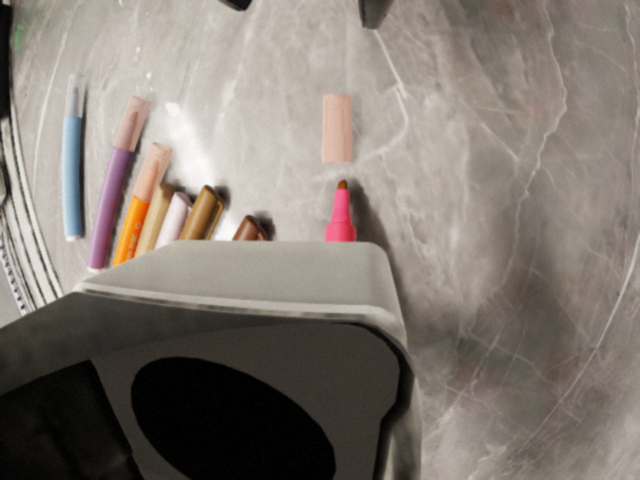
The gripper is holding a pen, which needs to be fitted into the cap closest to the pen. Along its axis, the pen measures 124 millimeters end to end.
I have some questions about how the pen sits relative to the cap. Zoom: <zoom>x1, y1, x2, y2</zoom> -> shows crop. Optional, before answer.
<zoom>280, 140, 380, 240</zoom>
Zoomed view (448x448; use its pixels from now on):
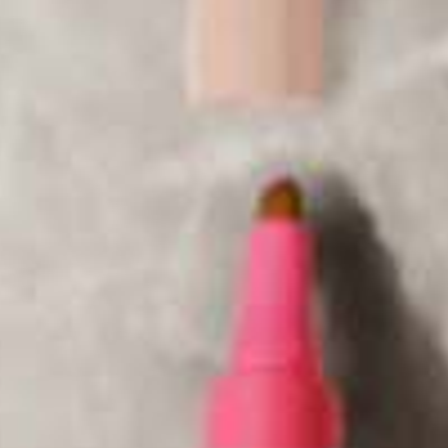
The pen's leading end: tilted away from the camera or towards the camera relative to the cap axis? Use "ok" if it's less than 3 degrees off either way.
Away
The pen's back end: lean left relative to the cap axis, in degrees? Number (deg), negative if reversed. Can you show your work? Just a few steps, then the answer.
Leading end at (284, 176)
30 mm back along its center line: (274, 423)
If it were straight, that would be at (281, 430)
The difference has a component of 8.3 px left
At about 8.81 px/mm, that's 8.3 / 8.81 = 0.9 mm
Its back end leans asin(0.9 / 30) = 2° that way, so its leading end points right
Final answer: +2
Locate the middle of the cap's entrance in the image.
(252, 102)
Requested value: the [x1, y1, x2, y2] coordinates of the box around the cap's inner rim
[206, 99, 298, 104]
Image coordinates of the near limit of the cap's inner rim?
(252, 99)
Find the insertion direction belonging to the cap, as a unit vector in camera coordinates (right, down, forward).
[0.00, -0.98, -0.20]
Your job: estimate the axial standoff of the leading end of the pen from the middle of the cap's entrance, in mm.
8.6
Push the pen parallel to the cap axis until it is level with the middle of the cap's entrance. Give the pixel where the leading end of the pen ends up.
(284, 102)
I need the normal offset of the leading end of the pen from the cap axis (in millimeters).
3.7
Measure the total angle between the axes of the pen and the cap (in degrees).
28
